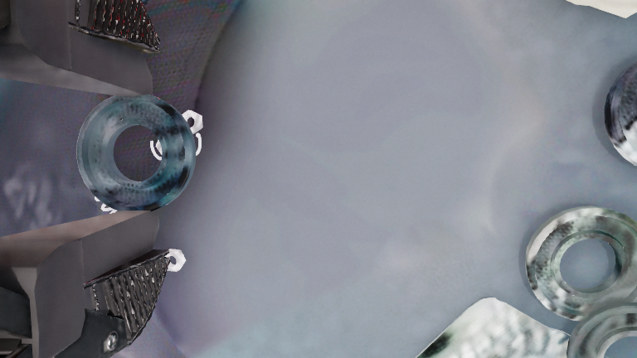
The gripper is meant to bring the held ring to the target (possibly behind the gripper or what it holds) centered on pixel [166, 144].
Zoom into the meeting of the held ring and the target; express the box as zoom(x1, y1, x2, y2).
zoom(60, 40, 230, 210)
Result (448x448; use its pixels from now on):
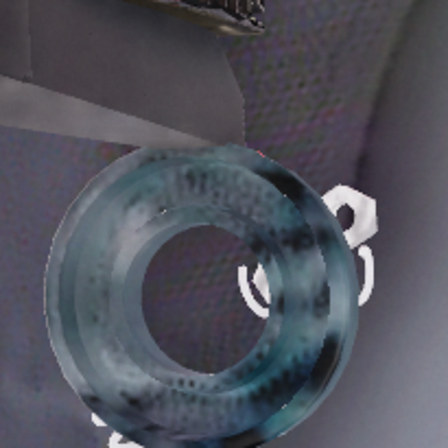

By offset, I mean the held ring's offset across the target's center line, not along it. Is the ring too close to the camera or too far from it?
Too far

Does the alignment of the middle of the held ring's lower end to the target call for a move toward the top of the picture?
yes

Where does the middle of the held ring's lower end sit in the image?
(212, 299)

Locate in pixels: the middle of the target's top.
(281, 276)

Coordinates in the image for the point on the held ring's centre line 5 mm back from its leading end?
(195, 299)

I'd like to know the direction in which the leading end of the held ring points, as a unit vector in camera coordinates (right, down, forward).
[0.10, -0.05, 0.99]

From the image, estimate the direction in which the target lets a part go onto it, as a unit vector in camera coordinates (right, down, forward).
[0.12, -0.08, 0.99]

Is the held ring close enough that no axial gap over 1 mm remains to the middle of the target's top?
no

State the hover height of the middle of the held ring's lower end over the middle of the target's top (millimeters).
6.0 mm

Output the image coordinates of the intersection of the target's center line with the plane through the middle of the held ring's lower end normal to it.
(264, 276)

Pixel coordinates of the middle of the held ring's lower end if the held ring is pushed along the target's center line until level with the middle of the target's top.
(230, 298)
